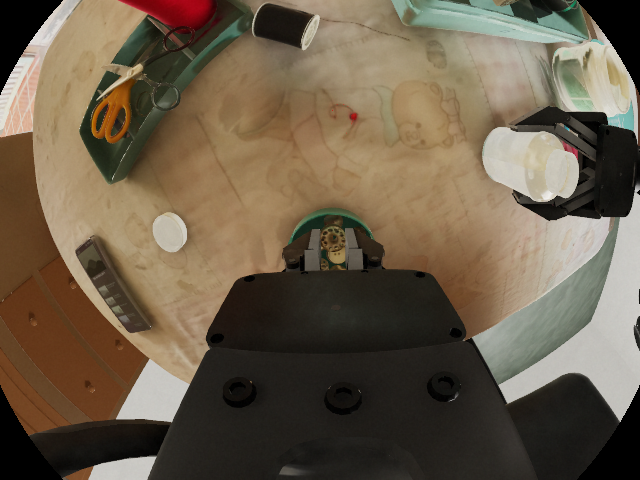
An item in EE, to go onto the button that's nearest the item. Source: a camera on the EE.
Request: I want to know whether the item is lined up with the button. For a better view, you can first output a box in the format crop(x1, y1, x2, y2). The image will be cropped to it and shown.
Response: crop(290, 190, 390, 290)
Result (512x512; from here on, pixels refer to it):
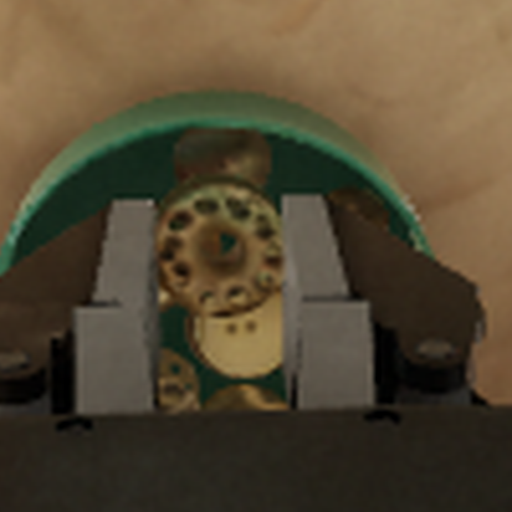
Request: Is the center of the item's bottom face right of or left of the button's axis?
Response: Left
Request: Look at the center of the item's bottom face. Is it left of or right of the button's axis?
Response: Left
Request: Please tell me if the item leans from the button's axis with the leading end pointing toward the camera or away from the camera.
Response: Away
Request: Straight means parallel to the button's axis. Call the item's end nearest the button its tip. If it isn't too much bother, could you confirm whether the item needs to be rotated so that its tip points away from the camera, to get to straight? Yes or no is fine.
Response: No
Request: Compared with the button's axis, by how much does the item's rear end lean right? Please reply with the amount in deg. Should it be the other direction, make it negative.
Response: -0.4
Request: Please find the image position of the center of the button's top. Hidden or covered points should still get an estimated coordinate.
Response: [222, 164]
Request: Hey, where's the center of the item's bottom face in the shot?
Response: [217, 236]
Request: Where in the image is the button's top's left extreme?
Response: [172, 168]
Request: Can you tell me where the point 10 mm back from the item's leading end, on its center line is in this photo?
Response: [217, 252]
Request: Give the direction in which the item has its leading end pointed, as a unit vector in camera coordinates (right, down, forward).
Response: [0.04, -0.26, 0.96]
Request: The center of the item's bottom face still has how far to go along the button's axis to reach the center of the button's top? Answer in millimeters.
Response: Can't tell exactly at this size: roughly 16 to 40 mm. A closer look would help.
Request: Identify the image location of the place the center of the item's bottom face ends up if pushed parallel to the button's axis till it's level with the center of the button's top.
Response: [211, 161]
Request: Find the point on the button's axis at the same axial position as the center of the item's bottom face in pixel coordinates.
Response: [230, 239]
